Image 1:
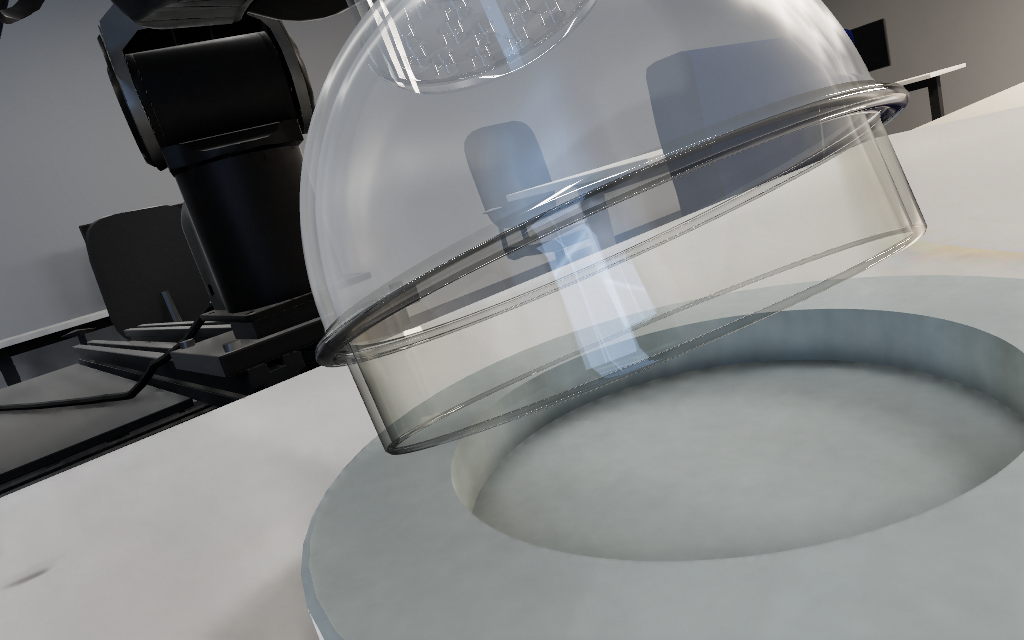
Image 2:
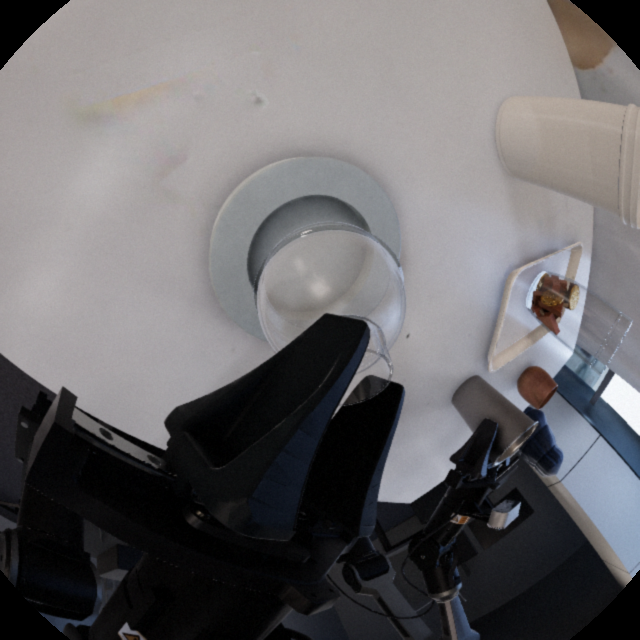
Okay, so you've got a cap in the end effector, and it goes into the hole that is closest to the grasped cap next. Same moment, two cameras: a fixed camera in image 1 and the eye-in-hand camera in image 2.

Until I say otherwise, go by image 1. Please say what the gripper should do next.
Tilt the cap's tail end 10° right and 12° towards the camera, pivoting on its leading end. Move the cap 8.6 mm right and 5.8 mm away from the camera. Then guide it straight in.
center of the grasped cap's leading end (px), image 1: (634, 343)
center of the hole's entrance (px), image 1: (704, 394)
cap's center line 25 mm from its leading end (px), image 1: (569, 194)
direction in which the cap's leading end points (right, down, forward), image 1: [0.39, 0.92, -0.04]
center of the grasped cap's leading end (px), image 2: (327, 282)
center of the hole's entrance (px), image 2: (314, 261)
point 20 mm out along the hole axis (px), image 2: (325, 273)
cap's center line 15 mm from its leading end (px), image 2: (330, 296)
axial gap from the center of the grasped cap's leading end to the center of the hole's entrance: 12.7 mm
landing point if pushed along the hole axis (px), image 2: (320, 274)
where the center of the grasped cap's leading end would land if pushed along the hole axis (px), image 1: (653, 419)
